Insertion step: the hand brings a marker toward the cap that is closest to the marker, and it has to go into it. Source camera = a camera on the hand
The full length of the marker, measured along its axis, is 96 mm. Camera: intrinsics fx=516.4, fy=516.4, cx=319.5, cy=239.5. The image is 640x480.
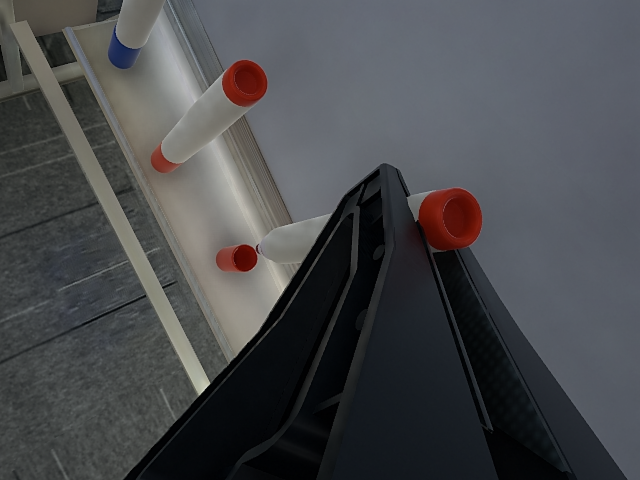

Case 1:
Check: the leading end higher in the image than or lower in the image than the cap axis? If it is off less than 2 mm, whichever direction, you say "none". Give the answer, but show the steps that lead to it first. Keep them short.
Leading end at (257, 249), cap at (244, 258)
Gap along the axis ≈ 30.3 mm
Pushed straight in, it lands at (230, 252)
Its miss has a component of 7.1 px up in the image
Scale that way ≈ 2.62 px/mm
Offset = 7.1 / 2.62 = 2.7 mm
Answer: Higher

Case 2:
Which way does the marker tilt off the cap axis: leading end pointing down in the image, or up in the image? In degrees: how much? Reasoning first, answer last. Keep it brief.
Leading end at (257, 249)
50 mm back along its center line: (328, 238)
If it were straight, that would be at (329, 241)
The difference has a component of 3.5 px up in the image
At about 4.15 px/mm, that's 3.5 / 4.15 = 0.8 mm
Its tail end leans asin(0.8 / 50) = 1° that way, so its leading end points down in the image
Answer: Down, 1°

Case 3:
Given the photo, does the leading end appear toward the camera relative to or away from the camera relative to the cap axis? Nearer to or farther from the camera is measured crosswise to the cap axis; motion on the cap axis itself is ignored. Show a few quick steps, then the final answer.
Leading end at (257, 249), cap at (244, 258)
Gap along the axis ≈ 30.3 mm
Pushed straight in, it lands at (230, 252)
Its miss has a component of 14.0 px toward the camera
Scale that way ≈ 2.52 px/mm
Offset = 14.0 / 2.52 = 5.6 mm
Answer: Toward
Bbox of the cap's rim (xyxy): [233, 246, 255, 269]
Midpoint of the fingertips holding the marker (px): (393, 202)
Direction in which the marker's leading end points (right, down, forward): [-0.45, 0.07, 0.89]
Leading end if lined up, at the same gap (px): (274, 256)
